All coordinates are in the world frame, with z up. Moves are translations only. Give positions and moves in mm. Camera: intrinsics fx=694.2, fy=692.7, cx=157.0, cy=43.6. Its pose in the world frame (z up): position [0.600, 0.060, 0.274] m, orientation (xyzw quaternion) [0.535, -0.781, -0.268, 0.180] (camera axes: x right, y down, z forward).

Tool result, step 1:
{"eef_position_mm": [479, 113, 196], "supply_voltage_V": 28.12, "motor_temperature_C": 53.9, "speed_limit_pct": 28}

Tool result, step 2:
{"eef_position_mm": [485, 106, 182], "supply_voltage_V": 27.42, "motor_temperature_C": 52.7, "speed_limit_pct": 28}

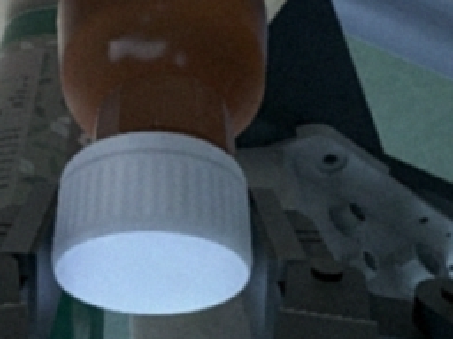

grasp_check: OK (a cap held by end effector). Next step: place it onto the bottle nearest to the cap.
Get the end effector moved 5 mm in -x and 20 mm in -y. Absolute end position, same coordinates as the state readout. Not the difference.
[480, 86, 182]
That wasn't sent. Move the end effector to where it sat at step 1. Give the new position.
[479, 113, 196]
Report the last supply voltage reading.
27.42 V
